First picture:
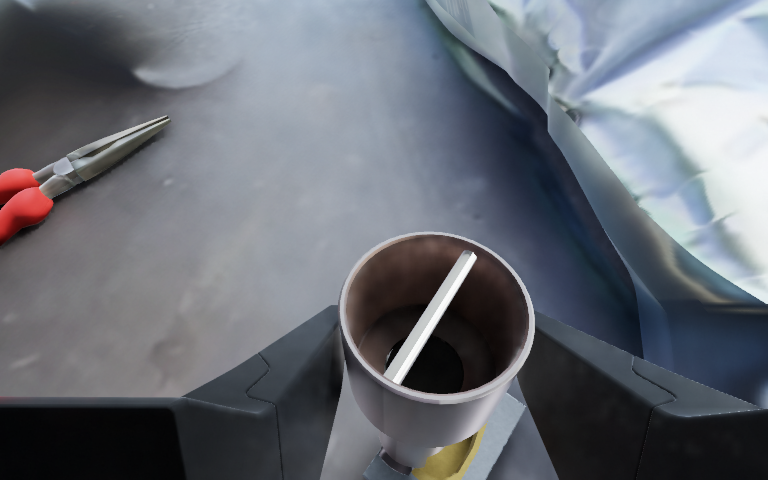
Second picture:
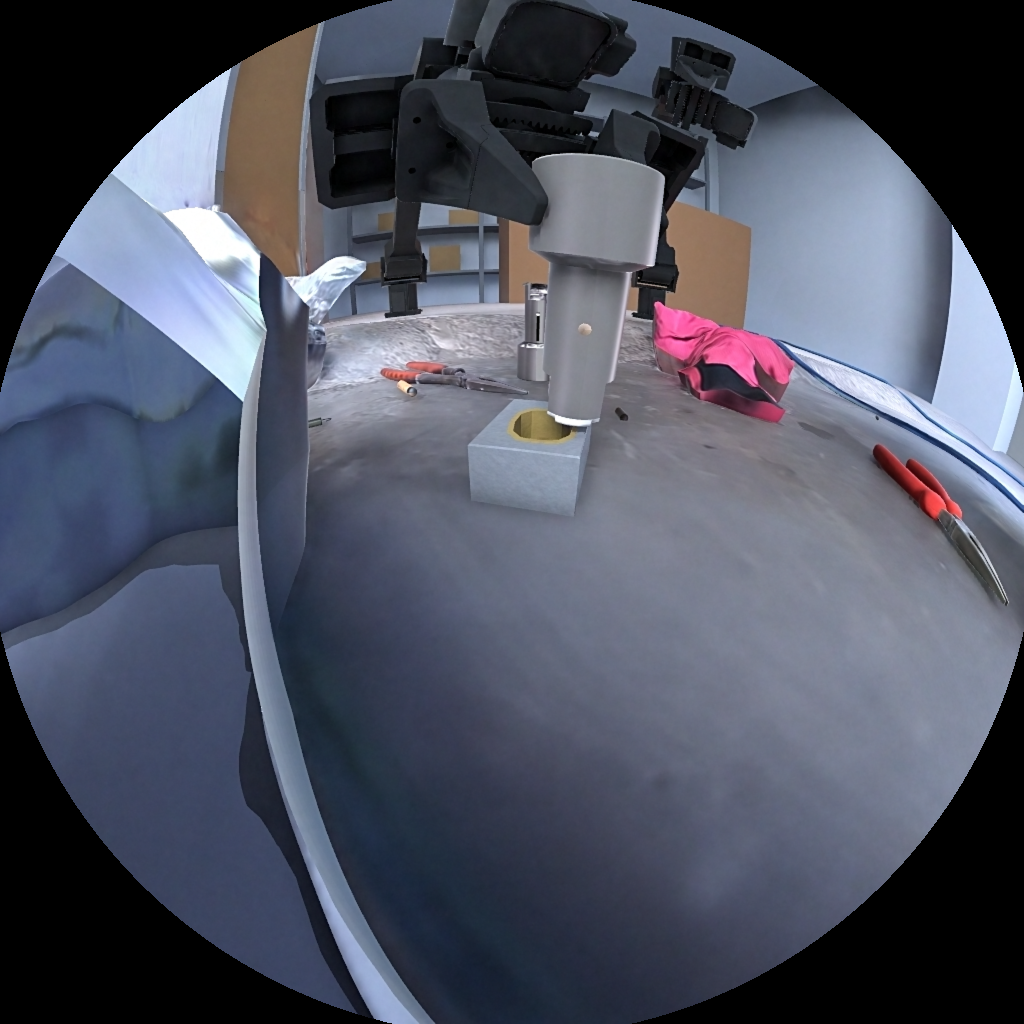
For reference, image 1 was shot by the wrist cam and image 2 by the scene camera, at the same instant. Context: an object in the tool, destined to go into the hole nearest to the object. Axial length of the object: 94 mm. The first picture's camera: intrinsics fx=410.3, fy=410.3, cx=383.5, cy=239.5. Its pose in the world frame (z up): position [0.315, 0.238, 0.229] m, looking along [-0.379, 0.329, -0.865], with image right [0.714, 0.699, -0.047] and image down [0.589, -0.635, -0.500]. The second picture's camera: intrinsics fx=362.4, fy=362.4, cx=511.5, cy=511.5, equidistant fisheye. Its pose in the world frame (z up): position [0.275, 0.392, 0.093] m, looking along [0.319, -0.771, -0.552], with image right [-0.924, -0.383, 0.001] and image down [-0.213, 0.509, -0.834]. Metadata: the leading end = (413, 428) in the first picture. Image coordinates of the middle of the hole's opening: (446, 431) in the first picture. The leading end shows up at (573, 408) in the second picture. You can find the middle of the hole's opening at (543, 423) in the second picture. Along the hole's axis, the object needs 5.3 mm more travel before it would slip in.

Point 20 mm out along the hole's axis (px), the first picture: (451, 426)
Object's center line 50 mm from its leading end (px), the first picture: (422, 380)
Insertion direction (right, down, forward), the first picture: [0.05, 0.50, 0.86]
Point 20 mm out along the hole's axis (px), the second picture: (545, 374)
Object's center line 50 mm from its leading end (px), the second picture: (588, 286)
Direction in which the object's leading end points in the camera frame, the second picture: [-0.03, 0.72, 0.69]
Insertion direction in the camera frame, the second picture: [0.00, 0.83, 0.55]
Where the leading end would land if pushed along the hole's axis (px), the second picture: (572, 420)
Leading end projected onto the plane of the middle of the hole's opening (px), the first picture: (413, 430)
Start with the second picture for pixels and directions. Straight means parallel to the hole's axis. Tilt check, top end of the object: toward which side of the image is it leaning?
Right
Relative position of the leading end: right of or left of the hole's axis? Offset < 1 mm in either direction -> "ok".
Right
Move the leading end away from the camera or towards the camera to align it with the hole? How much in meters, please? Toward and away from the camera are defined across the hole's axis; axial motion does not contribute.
Towards, 0.006 m
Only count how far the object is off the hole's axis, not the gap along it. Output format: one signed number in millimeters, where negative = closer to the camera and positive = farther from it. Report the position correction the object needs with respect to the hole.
-6
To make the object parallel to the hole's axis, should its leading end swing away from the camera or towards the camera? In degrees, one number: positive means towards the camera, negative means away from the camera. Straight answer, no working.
+9.9
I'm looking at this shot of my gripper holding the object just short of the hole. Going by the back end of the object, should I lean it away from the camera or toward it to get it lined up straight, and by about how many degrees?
Away from the camera, 9.9°
